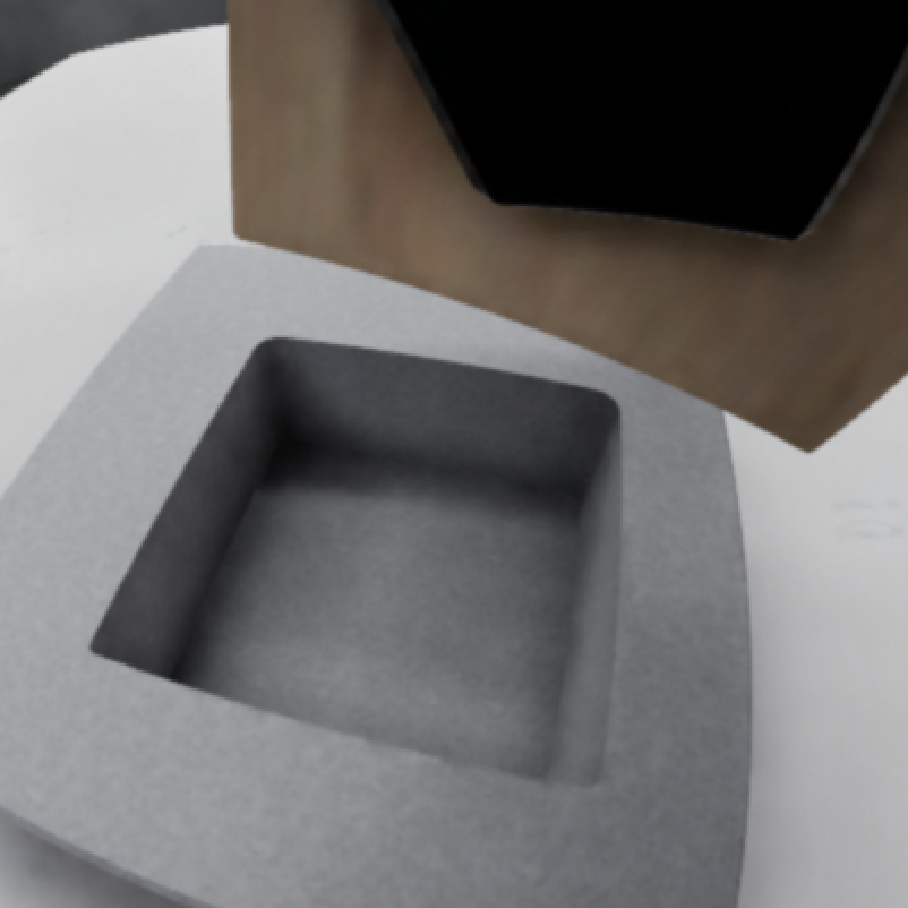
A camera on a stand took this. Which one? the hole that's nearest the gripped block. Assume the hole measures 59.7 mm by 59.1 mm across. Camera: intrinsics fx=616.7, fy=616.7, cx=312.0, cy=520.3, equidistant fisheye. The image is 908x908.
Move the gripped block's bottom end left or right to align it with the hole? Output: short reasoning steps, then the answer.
Leading end at x=567, y=172, hole at x=394, y=504
Gap along the axis ≈ 35.2 mm
Pushed straight in, it lands at x=528, y=390
Its miss has a component of 115.3 px right
Scale that way ≈ 7.2 px/mm
Offset = 115.3 / 7.2 = 16.0 mm
Answer: left
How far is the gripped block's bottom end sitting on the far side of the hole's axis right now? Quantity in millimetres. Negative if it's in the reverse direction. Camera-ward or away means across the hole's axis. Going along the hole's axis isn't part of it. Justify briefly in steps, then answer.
Leading end at x=567, y=172, hole at x=394, y=504
Gap along the axis ≈ 35.2 mm
Pushed straight in, it lands at x=528, y=390
Its miss has a component of 134.7 px away from the camera
Scale that way ≈ 5.22 px/mm
Offset = 134.7 / 5.22 = 25.8 mm
Answer: 25.8
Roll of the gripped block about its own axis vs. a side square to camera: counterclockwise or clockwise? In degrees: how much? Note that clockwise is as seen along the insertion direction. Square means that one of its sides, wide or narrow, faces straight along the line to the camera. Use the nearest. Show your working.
Across its leading end, its midline runs from x=329, y=102 to x=771, y=270
Square to the camera, that would run from x=344, y=88 to x=775, y=293
So it's rolled about 9° counterclockwise
Answer: 9° counterclockwise
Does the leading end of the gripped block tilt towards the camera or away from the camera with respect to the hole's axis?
away
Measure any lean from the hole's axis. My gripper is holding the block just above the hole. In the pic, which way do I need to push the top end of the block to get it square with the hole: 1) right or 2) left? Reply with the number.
2
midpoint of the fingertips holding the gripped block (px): x=629, y=27
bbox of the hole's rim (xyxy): [86, 334, 619, 790]
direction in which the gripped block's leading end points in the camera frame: [-0.07, 0.40, 0.91]
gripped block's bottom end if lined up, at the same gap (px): x=397, y=255
